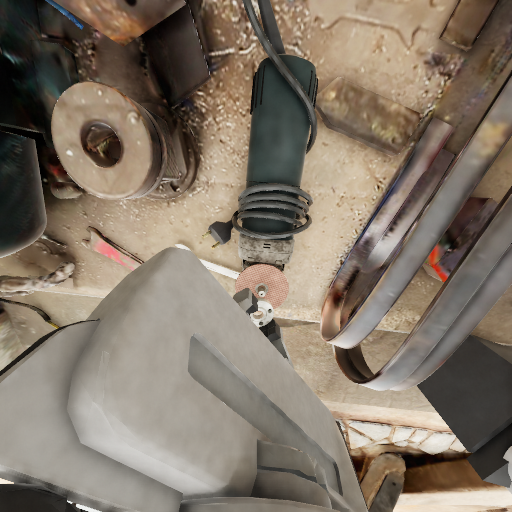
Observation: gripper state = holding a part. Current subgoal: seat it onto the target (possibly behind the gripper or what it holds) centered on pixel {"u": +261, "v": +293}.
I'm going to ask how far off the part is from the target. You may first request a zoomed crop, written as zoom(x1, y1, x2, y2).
zoom(210, 260, 310, 360)
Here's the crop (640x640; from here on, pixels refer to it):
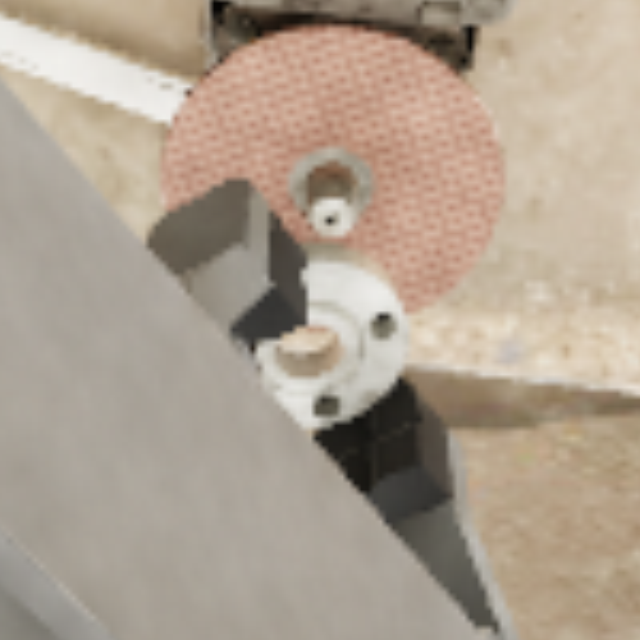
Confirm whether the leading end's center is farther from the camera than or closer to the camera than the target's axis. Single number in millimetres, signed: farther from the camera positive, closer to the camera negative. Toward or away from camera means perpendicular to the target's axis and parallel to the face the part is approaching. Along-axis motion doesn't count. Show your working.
Leading end at [304, 326], target at [331, 217]
Gap along the axis ≈ 35.5 mm
Pushed straight on, it lands at [308, 205]
Its miss has a component of 11.7 px closer to the camera
Scale that way ≈ 4.99 px/mm
Offset = 11.7 / 4.99 = 2.3 mm
=> -2.3
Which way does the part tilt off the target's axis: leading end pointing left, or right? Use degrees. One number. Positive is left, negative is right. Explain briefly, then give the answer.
Leading end at [304, 326]
10 mm back along its center line: [312, 370]
If it were straight, that would be at [302, 368]
The difference has a component of 10.3 px right
At about 7.07 px/mm, that's 10.3 / 7.07 = 1.5 mm
Its back end leans asin(1.5 / 10) = 9° that way, so its leading end points left
=> 9
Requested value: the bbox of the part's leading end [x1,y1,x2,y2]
[203, 240, 402, 406]
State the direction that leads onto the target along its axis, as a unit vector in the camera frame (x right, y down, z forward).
[0.03, -0.33, 0.94]
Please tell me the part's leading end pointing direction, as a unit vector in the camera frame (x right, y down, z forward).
[-0.12, -0.36, 0.92]
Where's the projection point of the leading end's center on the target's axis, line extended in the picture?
[331, 340]
